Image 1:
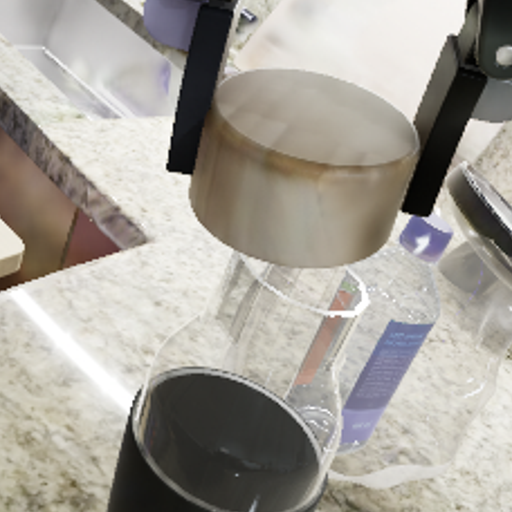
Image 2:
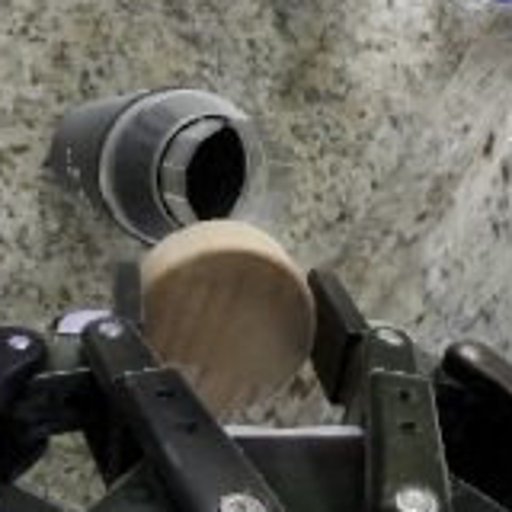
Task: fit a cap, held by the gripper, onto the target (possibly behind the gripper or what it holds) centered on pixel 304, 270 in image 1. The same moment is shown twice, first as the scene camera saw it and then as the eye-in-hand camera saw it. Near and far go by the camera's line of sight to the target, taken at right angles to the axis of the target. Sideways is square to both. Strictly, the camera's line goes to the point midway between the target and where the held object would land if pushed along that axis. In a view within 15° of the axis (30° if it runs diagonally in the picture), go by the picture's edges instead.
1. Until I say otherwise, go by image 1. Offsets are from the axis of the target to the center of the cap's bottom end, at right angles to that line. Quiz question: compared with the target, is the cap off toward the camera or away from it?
Toward it
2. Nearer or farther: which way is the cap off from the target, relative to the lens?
Nearer
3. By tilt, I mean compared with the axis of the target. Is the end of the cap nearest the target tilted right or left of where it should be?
right
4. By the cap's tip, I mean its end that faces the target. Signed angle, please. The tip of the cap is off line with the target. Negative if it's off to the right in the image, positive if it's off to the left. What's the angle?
-11°
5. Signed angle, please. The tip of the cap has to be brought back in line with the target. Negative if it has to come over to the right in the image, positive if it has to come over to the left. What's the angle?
11°
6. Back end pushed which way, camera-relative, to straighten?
Away from the camera.
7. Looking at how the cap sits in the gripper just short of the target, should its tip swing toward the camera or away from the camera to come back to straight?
Its tip should swing 11° toward the camera.
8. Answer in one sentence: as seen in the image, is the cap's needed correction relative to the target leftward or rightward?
Its needed correction is rightward.
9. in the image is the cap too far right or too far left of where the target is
too far left
